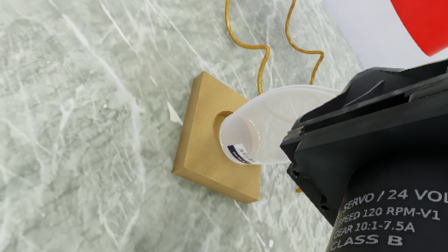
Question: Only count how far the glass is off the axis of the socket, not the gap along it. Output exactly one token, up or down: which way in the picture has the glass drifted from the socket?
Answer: down
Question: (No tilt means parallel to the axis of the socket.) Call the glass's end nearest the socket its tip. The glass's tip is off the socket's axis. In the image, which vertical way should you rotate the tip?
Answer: Down
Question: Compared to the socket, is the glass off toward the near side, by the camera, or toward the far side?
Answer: Toward the near side, 11.1 mm.
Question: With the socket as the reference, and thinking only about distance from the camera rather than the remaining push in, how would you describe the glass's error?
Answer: Closer to the camera than the target
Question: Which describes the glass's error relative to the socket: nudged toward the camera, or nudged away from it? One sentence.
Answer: It's nudged toward the camera.
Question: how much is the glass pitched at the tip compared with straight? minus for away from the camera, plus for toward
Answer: -10.0°
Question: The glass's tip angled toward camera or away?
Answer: away
